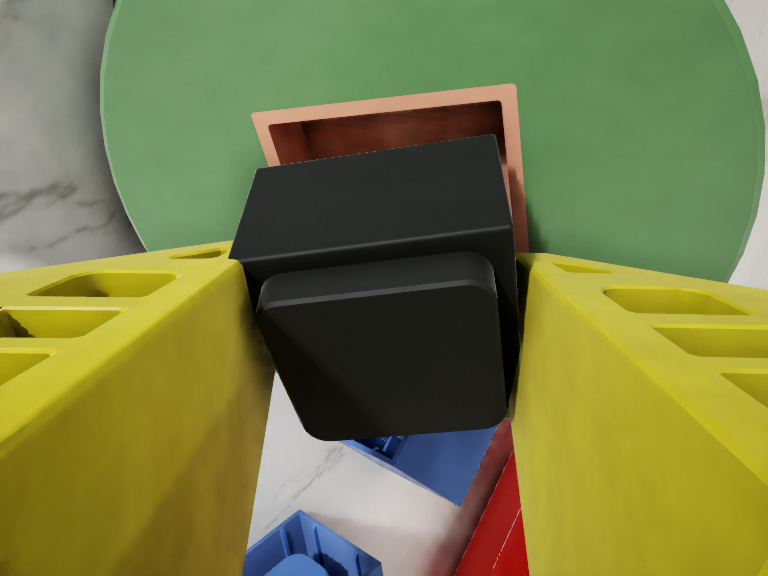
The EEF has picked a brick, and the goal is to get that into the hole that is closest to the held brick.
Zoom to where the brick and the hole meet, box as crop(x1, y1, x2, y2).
crop(100, 0, 550, 450)
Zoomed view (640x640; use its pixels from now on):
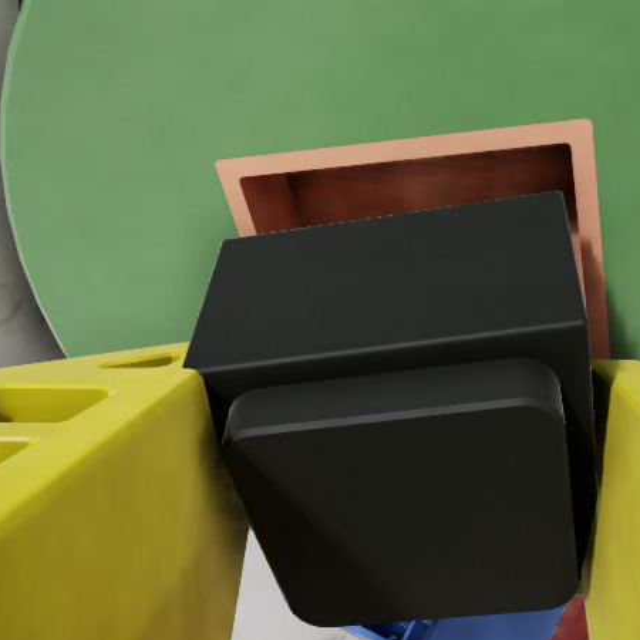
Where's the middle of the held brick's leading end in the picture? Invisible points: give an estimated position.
(416, 348)
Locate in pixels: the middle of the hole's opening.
(426, 307)
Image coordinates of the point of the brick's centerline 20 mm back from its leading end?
(412, 495)
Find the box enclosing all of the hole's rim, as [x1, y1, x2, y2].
[237, 142, 597, 429]
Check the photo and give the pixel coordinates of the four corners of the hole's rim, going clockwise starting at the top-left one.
(237, 177), (570, 142), (597, 425), (321, 429)
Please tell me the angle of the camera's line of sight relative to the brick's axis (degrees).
39 deg
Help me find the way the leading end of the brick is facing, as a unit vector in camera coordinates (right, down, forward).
[0.03, -0.68, 0.73]
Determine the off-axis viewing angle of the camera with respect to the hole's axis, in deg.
35 deg
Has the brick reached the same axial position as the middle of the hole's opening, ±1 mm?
No
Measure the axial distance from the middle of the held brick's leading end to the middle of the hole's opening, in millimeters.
7 mm
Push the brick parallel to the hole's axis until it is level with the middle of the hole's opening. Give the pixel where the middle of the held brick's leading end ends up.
(430, 308)
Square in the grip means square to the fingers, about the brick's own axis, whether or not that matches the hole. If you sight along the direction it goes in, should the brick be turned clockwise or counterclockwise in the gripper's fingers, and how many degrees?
Clockwise, 10 degrees
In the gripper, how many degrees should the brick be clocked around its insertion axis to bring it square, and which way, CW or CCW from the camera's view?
10° CW
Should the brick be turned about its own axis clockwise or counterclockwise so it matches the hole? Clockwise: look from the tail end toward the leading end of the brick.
Counterclockwise
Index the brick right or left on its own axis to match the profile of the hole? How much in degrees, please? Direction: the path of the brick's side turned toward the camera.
Left, 2 deg
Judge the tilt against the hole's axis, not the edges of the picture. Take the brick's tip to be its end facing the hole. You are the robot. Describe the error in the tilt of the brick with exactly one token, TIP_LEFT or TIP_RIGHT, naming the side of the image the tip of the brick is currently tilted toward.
TIP_LEFT
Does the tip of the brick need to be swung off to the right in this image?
Yes.
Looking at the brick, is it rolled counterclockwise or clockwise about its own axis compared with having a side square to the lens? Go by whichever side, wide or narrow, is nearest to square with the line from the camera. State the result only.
Counterclockwise
